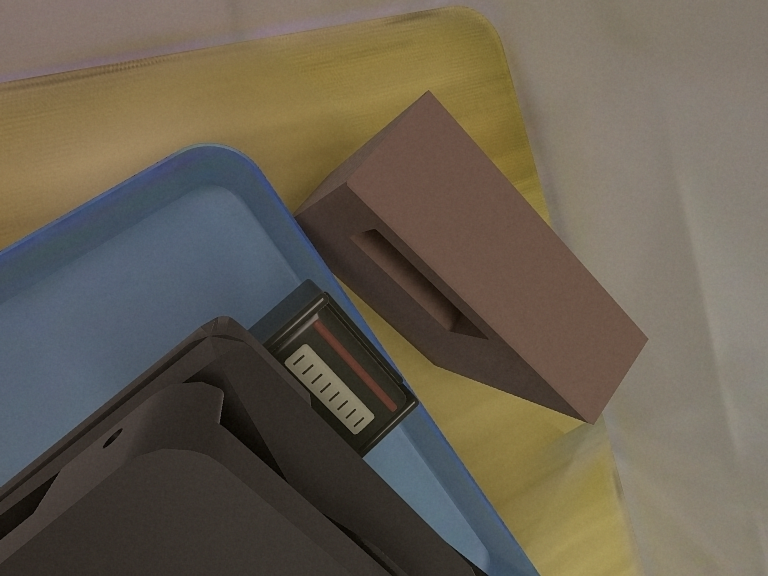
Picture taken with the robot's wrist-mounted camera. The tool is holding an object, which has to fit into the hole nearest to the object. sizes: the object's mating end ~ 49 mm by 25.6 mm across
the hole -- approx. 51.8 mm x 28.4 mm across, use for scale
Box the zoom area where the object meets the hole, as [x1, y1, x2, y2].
[240, 130, 540, 430]
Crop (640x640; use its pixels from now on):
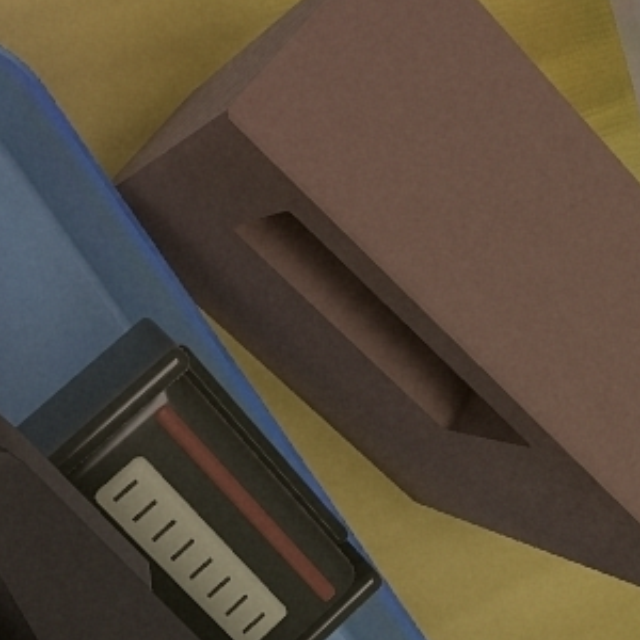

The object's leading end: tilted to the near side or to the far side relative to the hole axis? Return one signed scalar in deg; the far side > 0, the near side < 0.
-5

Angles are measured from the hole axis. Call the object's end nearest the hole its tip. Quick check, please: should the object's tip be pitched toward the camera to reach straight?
No

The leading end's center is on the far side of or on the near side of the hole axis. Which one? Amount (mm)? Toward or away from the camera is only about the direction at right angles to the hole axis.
0.5 mm to the far side

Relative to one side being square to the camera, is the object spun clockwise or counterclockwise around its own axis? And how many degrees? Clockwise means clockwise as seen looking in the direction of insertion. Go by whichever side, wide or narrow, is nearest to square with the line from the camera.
24 deg clockwise

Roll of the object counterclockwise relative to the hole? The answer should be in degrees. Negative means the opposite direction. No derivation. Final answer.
-6

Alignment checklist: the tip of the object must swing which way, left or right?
left

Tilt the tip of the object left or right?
Left

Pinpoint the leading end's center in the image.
[270, 441]

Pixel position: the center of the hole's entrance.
[376, 333]

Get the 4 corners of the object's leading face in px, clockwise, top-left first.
[152, 310], [187, 342], [392, 577], [334, 517]

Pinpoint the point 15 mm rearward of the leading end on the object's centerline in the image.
[195, 508]

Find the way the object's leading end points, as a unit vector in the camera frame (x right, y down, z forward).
[0.74, -0.66, 0.12]

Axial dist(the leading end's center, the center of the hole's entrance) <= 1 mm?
No

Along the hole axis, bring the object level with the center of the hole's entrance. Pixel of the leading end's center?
[364, 324]
